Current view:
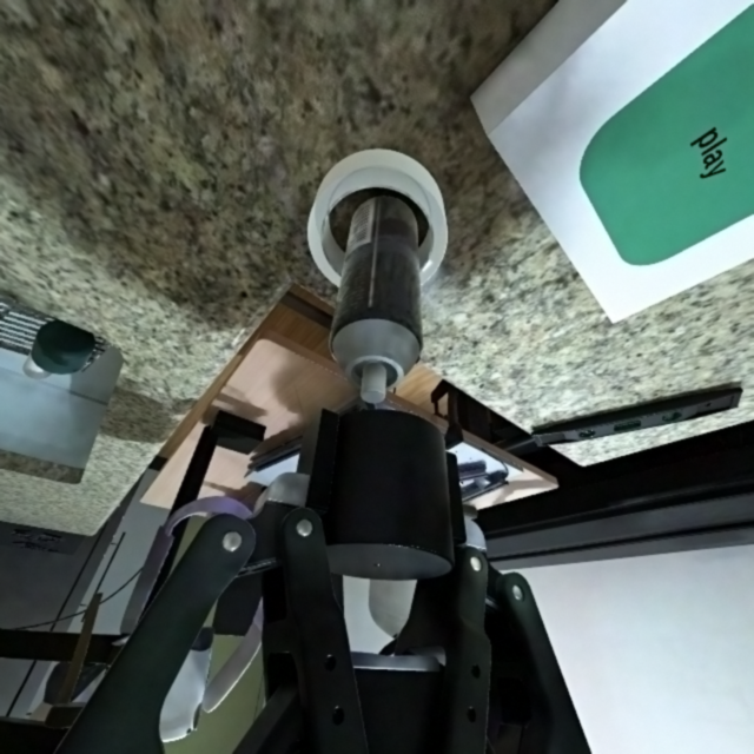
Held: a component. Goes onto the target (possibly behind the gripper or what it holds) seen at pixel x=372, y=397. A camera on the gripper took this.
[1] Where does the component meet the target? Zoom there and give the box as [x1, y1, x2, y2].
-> [280, 360, 480, 560]
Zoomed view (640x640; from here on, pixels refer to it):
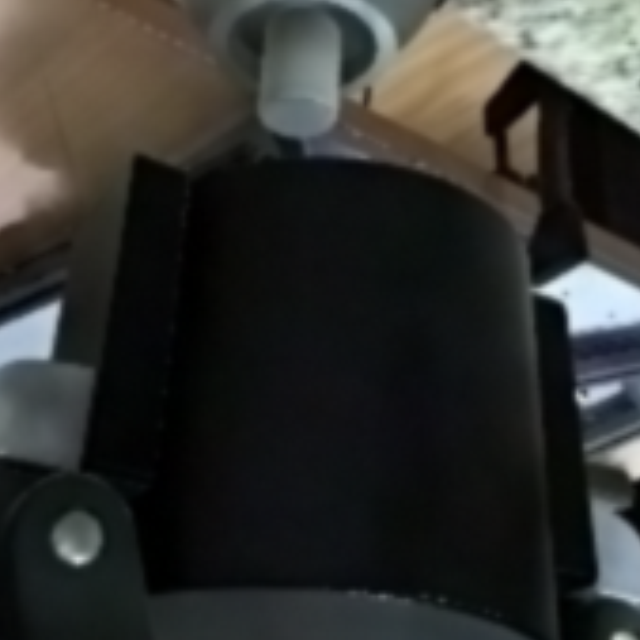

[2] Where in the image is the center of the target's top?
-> (297, 119)

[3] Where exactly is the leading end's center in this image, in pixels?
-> (333, 267)

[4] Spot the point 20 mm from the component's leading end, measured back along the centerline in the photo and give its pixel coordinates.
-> (325, 413)

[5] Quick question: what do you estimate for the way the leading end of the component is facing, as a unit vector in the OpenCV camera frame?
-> [0.06, -0.75, 0.66]

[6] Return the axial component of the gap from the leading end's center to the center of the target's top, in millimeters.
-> 25.9

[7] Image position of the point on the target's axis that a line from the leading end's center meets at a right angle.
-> (286, 276)

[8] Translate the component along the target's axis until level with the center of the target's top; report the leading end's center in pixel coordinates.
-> (339, 109)

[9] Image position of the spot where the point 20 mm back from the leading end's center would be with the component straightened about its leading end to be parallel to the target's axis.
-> (327, 416)

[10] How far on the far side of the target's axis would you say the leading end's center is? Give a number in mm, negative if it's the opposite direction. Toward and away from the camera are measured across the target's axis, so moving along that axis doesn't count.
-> -3.4

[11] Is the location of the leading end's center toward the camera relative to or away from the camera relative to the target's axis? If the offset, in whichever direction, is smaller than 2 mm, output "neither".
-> toward

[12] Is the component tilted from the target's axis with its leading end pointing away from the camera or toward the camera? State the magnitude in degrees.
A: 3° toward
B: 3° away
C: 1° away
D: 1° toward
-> B

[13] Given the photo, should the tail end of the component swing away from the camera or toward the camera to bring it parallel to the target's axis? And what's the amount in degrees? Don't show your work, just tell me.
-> 3° away

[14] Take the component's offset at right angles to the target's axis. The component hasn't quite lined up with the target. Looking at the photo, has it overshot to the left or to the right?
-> It has overshot to the right.

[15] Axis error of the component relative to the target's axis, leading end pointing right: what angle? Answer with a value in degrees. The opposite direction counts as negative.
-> 1
